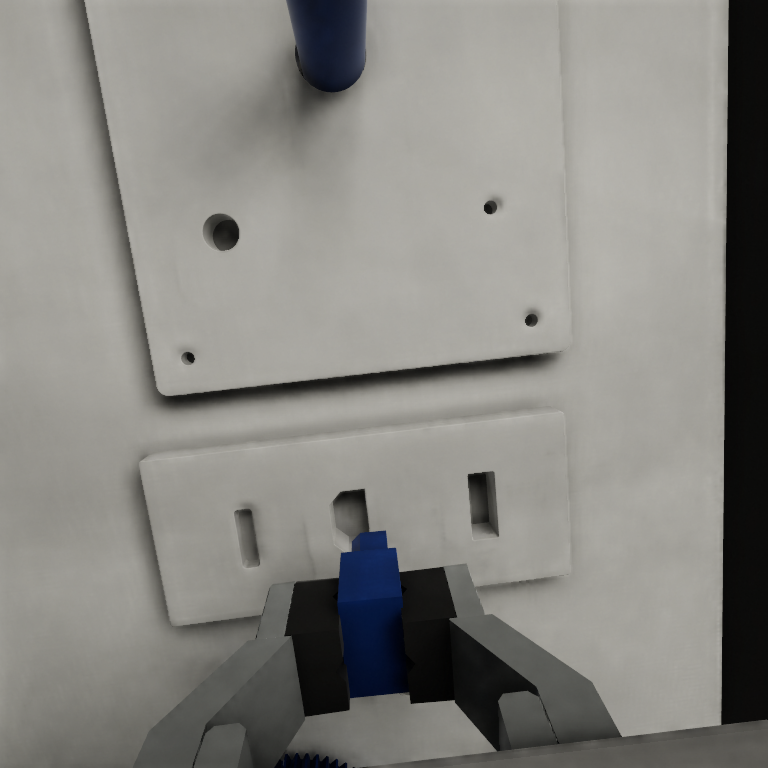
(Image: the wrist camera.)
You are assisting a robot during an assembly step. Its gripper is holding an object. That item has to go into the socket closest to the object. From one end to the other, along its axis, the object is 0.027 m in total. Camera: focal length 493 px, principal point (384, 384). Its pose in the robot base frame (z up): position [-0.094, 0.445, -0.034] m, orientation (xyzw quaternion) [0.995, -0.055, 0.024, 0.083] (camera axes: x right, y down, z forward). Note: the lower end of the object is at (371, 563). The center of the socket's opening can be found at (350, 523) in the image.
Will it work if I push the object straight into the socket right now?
No. Swing the object's tail end 4° nearer to the camera, pivoting on its leading end. Move the object 5 mm to the left and 1 mm nearer to the camera. Then slide it straight in.

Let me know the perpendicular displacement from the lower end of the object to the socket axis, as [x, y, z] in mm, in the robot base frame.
[-5.2, 1.4, 0.0]

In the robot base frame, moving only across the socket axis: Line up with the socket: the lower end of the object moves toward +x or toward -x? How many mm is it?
5 mm -x

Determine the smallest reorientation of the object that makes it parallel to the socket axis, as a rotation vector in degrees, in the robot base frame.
[-4, 1, 0]

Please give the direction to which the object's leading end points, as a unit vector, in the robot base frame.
[0.02, 0.07, -1.00]

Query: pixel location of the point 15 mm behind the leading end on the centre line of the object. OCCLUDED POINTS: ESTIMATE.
(373, 606)

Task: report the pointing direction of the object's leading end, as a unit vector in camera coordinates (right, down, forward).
[-0.05, -0.24, 0.97]

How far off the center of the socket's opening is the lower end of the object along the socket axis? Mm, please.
20 mm

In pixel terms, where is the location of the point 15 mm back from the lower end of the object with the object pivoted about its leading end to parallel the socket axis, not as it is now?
(373, 601)

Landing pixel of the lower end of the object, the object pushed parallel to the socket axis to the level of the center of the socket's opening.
(369, 525)
